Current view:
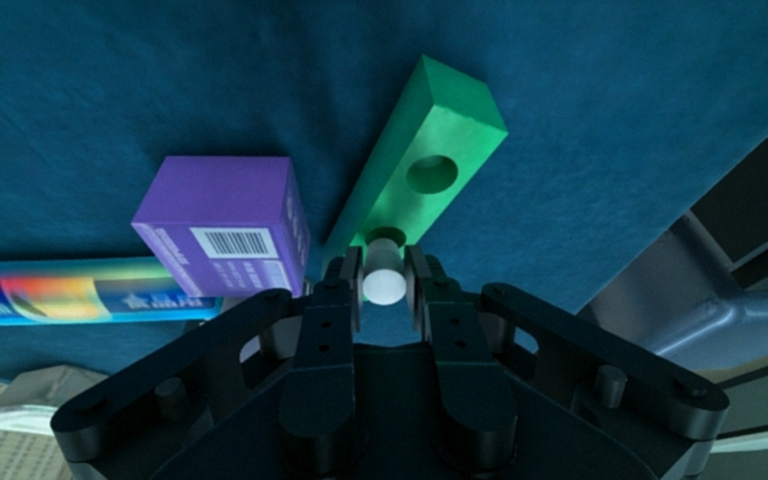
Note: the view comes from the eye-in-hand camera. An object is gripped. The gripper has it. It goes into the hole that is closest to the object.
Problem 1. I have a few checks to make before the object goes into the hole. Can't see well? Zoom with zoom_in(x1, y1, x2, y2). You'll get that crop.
zoom_in(320, 230, 440, 350)
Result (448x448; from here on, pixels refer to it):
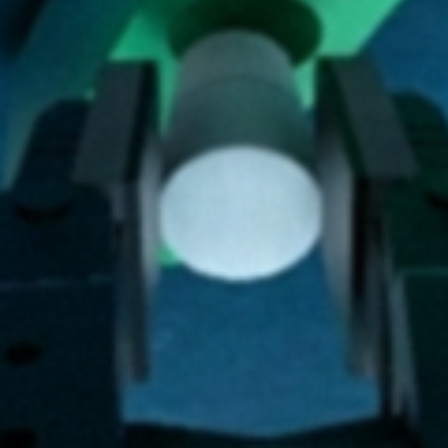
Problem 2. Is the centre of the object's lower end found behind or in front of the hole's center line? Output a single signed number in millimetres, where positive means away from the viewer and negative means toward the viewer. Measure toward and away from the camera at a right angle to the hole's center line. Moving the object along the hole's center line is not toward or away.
3.4
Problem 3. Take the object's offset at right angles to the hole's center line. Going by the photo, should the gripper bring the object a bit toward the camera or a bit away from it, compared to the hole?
A bit toward the camera, 3.4 mm.
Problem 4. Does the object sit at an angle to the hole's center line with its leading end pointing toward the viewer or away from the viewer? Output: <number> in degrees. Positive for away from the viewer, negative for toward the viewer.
22.1
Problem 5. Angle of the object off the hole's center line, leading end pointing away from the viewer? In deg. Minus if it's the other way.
22.1
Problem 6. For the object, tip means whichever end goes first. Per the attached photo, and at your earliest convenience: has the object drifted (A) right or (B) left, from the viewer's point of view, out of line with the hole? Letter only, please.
B
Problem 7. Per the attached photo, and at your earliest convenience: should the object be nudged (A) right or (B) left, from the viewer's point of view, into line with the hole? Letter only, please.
A
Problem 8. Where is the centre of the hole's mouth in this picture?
(245, 37)
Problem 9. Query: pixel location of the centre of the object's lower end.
(234, 80)
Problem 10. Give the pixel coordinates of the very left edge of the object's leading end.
(174, 84)
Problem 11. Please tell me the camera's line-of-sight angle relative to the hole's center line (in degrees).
52.7
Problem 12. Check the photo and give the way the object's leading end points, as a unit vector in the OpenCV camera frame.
[-0.02, -0.51, 0.86]
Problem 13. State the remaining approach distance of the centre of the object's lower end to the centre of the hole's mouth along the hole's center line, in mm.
4.9 mm
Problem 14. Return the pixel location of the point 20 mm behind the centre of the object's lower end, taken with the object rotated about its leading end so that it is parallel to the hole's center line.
(241, 206)
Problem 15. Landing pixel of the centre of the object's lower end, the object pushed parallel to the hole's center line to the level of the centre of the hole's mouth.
(233, 52)
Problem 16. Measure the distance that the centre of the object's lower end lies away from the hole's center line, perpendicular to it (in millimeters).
3.8
